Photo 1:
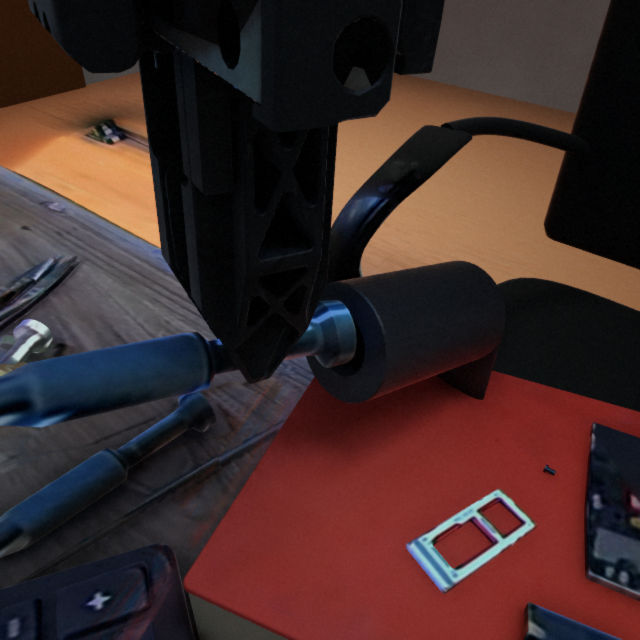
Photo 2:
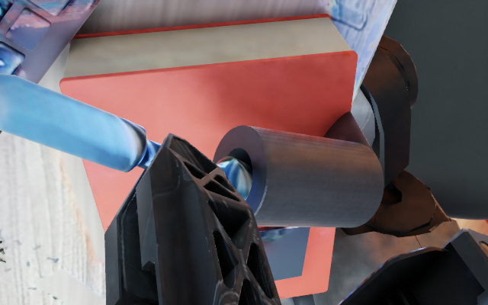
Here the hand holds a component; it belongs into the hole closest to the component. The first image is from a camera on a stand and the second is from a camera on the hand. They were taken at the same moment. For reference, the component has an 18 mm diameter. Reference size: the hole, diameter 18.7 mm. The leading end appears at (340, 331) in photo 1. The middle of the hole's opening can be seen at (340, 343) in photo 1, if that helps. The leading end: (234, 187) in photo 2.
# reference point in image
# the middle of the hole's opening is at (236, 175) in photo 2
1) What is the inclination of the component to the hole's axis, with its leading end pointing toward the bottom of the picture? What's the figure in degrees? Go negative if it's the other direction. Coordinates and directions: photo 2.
14
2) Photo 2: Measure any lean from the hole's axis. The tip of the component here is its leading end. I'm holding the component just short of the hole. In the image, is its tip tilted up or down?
Down
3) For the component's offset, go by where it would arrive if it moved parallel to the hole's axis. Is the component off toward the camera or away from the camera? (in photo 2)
toward the camera
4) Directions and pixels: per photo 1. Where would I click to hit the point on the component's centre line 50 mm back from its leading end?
(152, 369)
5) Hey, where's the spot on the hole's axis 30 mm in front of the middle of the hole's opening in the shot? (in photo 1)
(251, 368)
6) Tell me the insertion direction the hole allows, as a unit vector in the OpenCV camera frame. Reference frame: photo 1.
[0.75, -0.17, 0.64]
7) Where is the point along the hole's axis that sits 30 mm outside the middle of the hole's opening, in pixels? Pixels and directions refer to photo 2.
(155, 168)
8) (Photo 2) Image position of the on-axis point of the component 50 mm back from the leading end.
(97, 133)
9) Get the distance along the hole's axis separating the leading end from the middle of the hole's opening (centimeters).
0.25 cm
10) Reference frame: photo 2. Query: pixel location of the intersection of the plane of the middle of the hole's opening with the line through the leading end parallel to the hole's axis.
(241, 187)
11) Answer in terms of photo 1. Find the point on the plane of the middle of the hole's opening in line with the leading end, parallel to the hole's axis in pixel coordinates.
(346, 329)
